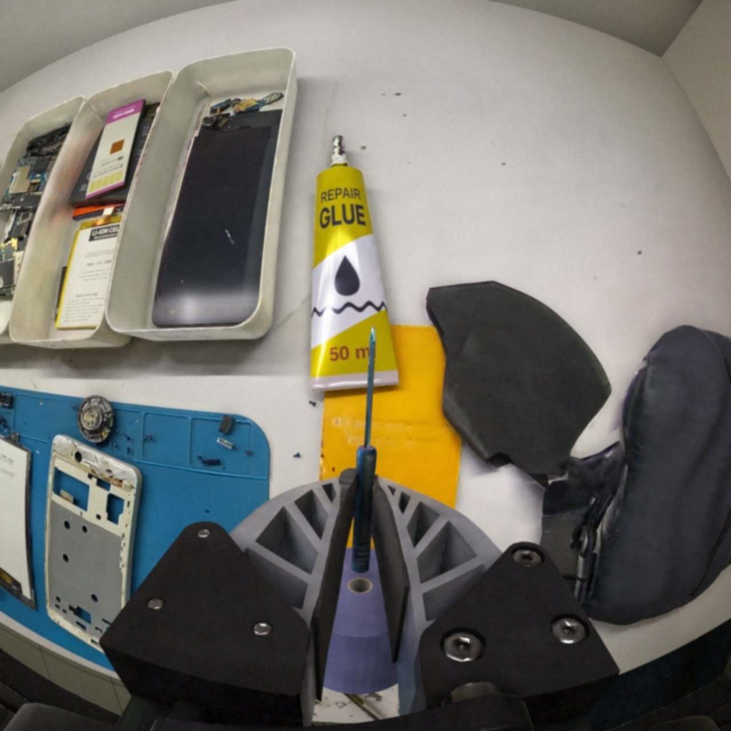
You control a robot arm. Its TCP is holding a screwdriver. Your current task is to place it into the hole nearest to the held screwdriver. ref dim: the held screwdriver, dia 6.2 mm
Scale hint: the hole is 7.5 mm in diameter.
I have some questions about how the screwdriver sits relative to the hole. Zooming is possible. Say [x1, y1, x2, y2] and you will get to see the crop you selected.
[280, 490, 410, 620]
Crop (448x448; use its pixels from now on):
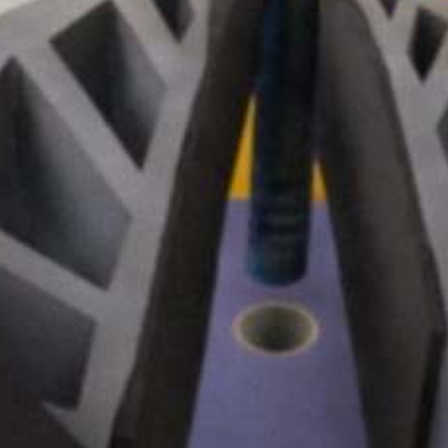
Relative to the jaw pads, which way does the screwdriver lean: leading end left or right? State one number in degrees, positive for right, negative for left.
0
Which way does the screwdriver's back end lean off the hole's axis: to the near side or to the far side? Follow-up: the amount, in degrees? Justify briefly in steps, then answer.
Leading end at (276, 272)
30 mm back along its center line: (291, 8)
If it were straight, that would be at (292, 15)
The difference has a component of 7.8 px to the far side
At about 5.03 px/mm, that's 7.8 / 5.03 = 1.6 mm
Its back end leans asin(1.6 / 30) = 3° that way, so its leading end points to the near side
Final answer: 3° to the far side
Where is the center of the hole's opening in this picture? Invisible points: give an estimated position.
(275, 328)
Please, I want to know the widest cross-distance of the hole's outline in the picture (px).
74
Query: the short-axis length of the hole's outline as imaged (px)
46
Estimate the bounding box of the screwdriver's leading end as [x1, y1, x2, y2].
[245, 254, 307, 290]
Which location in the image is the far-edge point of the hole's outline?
(277, 305)
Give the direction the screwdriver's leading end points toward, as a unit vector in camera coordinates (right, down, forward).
[-0.05, 0.99, 0.09]
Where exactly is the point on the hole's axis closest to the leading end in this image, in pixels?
(279, 274)
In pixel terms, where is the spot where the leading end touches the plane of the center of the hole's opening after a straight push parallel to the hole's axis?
(273, 326)
